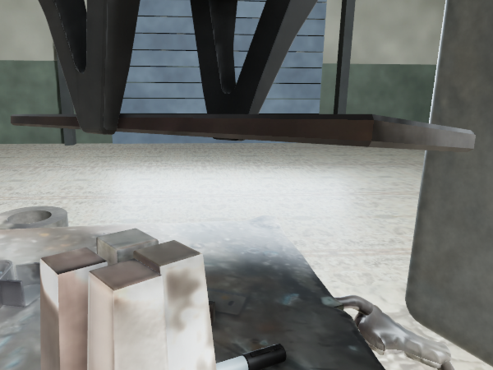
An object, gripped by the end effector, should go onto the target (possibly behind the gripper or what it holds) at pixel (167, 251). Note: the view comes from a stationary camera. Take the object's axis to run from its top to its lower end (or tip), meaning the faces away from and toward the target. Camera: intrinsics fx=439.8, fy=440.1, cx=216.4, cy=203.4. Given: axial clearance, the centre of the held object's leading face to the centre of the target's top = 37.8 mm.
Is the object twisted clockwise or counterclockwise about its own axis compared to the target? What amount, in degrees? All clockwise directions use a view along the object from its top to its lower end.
counterclockwise, 1 degree

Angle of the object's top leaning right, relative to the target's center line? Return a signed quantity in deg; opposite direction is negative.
4

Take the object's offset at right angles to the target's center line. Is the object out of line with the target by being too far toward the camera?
Yes

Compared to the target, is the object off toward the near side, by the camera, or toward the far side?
Toward the near side, 2.2 mm.

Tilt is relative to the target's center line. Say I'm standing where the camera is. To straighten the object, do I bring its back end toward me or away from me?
Toward
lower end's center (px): (168, 134)
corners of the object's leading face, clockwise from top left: (10, 125), (110, 130), (485, 153), (367, 147)
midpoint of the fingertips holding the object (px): (170, 138)
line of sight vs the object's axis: 90 degrees
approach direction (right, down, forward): [-0.01, 0.96, 0.27]
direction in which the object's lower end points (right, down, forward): [-0.06, 0.99, 0.15]
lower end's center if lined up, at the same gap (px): (165, 133)
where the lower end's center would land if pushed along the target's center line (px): (171, 253)
